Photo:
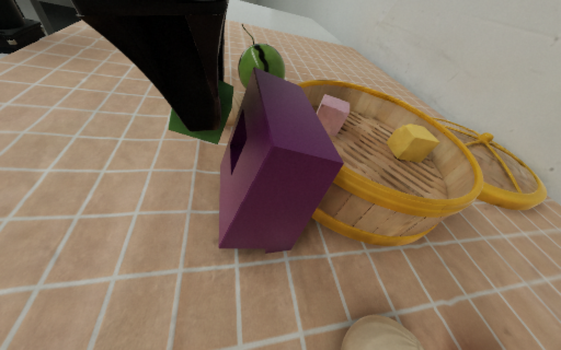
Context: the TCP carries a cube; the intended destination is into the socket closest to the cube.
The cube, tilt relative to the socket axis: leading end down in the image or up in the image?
down
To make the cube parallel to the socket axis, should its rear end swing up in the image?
no
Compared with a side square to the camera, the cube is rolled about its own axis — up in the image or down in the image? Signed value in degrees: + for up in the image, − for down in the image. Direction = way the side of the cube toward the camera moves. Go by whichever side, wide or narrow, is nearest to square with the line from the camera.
-30
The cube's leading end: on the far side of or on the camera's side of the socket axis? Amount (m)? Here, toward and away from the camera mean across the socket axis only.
Can't tell exactly from this view: probably between 0.010 m to the far side and 0.025 m to the far side. A closer look or another angle would help.
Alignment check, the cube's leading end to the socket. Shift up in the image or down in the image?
down
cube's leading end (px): (226, 115)
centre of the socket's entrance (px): (237, 141)
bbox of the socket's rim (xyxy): [230, 106, 247, 177]
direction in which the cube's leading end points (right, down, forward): [0.87, 0.25, 0.42]
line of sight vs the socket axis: 78 deg
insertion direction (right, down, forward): [0.89, 0.16, 0.43]
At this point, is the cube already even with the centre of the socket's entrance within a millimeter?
no
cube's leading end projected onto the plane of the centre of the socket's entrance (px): (236, 118)
